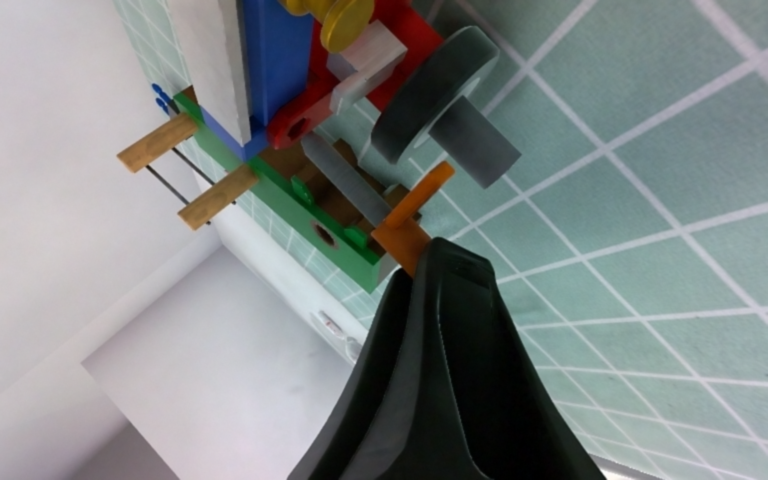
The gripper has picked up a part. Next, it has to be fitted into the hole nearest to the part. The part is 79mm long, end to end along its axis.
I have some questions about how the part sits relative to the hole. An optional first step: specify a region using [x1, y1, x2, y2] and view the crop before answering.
[220, 110, 360, 250]
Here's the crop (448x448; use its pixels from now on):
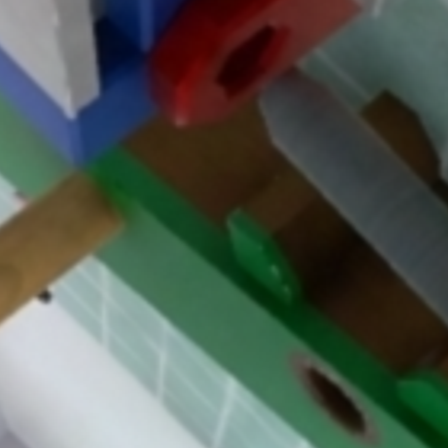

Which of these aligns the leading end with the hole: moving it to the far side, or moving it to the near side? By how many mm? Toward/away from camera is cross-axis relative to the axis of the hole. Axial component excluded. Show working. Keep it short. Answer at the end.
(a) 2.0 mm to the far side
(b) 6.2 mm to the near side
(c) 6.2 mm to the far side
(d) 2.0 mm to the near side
Leading end at [274, 84], hole at [250, 61]
Gap along the axis ≈ 5.5 mm
Pushed straight in, it lands at [235, 46]
Its miss has a component of 21.2 px to the near side
Scale that way ≈ 3.44 px/mm
Offset = 21.2 / 3.44 = 6.2 mm
Answer: c
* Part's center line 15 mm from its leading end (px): [376, 191]
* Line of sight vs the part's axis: 71 degrees
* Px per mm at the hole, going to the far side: 3.3
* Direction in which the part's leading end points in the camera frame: [-0.69, -0.72, 0.02]
